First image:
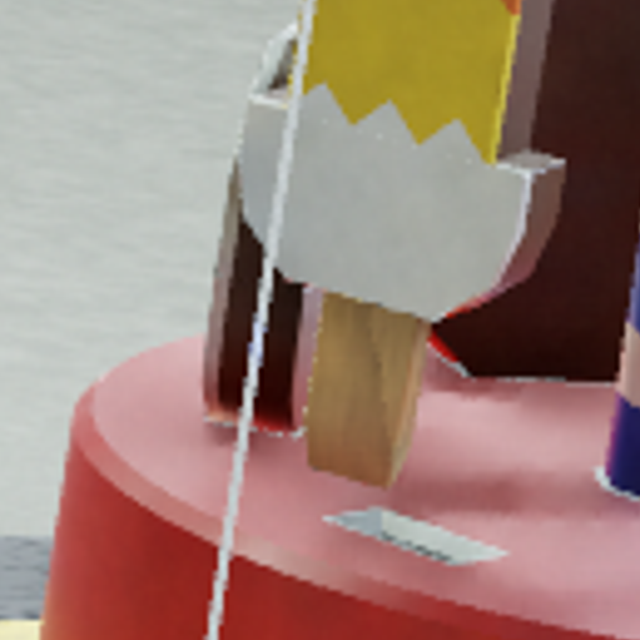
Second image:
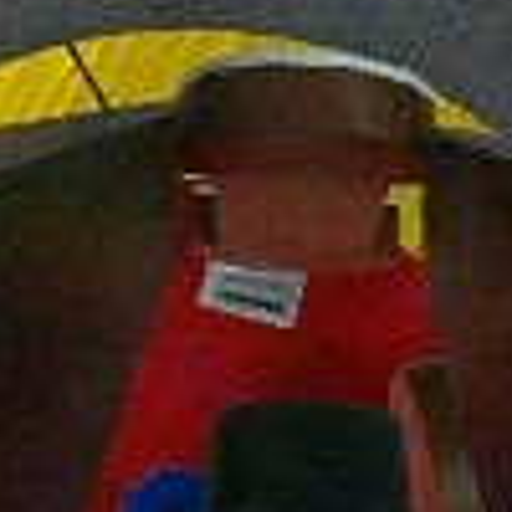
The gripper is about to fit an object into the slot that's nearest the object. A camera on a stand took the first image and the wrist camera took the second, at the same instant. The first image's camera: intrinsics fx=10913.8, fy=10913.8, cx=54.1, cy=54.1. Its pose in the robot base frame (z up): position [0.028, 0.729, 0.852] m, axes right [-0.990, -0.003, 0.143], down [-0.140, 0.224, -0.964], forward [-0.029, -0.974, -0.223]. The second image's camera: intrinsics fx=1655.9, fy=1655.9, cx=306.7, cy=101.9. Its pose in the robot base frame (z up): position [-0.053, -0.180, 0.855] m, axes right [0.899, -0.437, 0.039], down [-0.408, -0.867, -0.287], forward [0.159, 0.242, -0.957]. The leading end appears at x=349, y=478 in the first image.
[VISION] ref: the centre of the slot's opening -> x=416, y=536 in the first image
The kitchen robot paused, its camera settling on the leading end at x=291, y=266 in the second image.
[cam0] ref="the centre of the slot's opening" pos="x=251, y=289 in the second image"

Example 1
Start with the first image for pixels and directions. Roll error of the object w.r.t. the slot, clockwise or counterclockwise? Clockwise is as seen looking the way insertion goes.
Counterclockwise
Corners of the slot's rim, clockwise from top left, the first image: x=339, y=520, x=382, y=512, x=493, y=552, x=449, y=560
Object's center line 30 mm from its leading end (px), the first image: x=406, y=129
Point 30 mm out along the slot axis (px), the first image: x=471, y=187
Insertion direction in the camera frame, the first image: [-0.14, 0.96, 0.22]
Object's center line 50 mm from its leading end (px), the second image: x=300, y=179
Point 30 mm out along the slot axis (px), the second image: x=253, y=247
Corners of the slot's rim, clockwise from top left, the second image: x=217, y=260, x=296, y=280, x=286, y=319, x=207, y=298
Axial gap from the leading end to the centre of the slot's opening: 4.1 mm
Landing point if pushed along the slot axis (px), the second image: x=290, y=272
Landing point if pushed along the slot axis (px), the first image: x=342, y=525
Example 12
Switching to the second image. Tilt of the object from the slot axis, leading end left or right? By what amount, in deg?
Right, 1 deg
